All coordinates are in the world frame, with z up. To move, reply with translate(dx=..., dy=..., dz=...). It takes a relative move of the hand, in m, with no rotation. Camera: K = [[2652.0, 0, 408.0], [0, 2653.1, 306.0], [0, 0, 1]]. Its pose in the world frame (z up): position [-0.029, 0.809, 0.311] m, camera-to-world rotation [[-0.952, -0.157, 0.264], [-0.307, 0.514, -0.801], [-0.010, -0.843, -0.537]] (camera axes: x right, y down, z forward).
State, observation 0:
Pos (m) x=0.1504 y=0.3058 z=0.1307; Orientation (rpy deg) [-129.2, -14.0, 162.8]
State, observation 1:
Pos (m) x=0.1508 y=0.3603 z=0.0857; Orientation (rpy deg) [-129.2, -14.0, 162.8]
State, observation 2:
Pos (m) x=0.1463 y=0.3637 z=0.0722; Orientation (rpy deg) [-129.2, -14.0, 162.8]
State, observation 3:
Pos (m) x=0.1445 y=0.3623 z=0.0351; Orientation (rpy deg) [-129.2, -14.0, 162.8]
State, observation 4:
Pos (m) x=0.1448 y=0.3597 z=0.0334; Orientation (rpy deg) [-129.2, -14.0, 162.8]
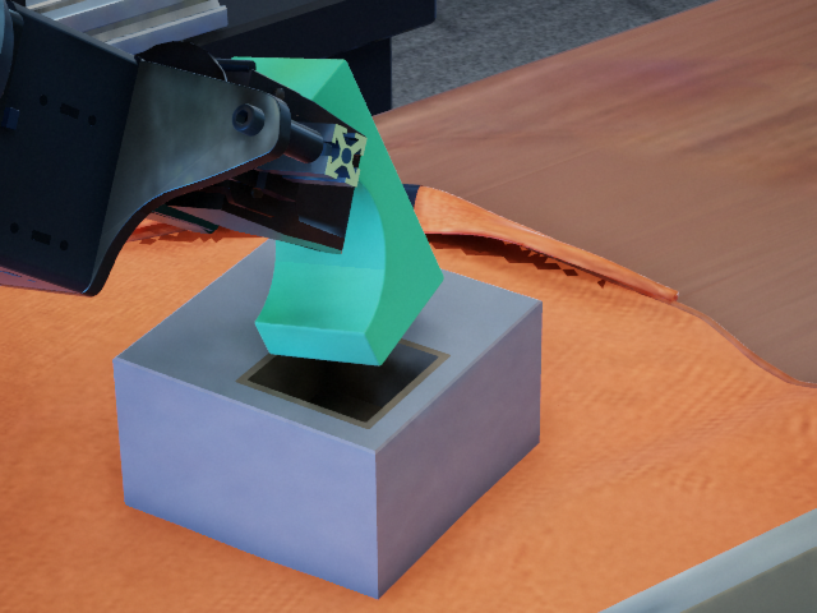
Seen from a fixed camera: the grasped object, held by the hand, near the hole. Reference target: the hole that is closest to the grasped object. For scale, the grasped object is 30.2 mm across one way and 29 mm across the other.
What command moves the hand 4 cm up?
translate(dx=0.0000, dy=0.0000, dz=0.0400)
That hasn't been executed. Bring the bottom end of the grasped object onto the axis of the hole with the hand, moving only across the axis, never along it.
translate(dx=0.0016, dy=0.0056, dz=0.0000)
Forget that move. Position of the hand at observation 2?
x=0.1463 y=0.3637 z=0.0722
